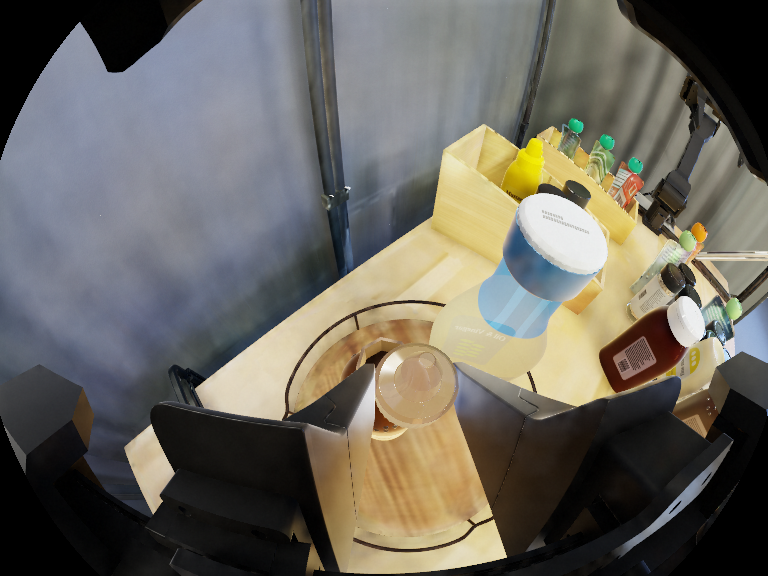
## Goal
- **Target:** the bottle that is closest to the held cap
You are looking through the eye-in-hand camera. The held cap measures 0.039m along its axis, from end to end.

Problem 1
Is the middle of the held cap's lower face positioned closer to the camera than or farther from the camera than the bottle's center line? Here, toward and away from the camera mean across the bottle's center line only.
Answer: closer
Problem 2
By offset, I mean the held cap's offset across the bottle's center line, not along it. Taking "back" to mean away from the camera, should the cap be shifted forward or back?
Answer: back
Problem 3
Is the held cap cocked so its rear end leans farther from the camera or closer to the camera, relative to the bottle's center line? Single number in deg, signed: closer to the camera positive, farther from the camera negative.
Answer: 0.2
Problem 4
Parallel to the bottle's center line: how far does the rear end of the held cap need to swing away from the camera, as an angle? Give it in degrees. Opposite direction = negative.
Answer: 0.2
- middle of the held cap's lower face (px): [412, 391]
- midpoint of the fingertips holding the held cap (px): [407, 376]
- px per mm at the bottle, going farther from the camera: 2.2
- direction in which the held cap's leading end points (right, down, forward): [-0.01, 0.56, 0.83]
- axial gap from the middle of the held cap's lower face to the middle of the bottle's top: 4 mm
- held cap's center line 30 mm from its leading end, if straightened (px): [422, 368]
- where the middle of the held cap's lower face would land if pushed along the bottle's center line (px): [411, 393]
